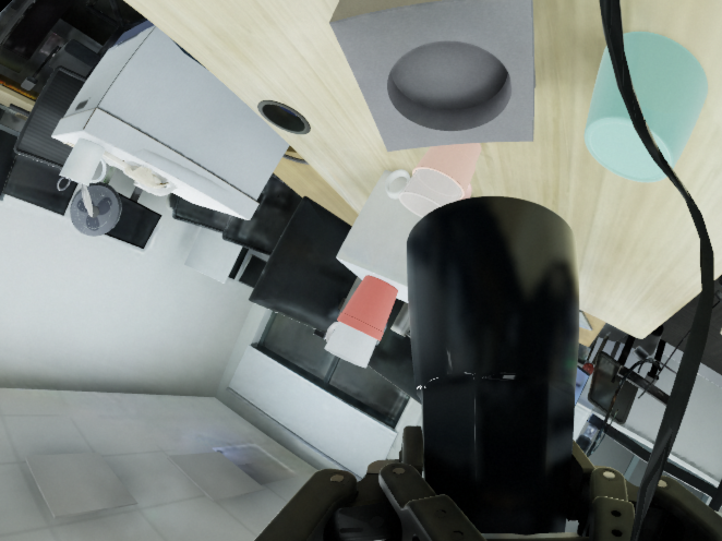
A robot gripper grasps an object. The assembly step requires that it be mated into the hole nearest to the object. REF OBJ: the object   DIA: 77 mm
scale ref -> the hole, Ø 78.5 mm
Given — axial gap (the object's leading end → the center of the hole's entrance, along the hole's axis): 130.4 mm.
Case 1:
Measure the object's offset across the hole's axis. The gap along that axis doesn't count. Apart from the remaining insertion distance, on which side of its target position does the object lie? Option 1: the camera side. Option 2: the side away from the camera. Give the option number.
1
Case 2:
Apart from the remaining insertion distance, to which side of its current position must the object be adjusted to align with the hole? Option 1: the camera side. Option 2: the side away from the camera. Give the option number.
2
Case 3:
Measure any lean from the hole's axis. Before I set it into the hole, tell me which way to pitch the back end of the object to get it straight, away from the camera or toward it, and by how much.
Away from the camera by 3°
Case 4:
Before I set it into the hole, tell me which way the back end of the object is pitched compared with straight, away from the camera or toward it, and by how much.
Toward the camera by 3°
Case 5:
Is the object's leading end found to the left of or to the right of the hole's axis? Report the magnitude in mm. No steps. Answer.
Right, 20 mm
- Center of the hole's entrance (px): (449, 89)
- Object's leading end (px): (491, 249)
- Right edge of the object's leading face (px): (573, 253)
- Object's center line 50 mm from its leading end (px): (495, 352)
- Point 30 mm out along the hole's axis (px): (449, 117)
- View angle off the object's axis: 56°
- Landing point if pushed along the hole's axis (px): (480, 82)
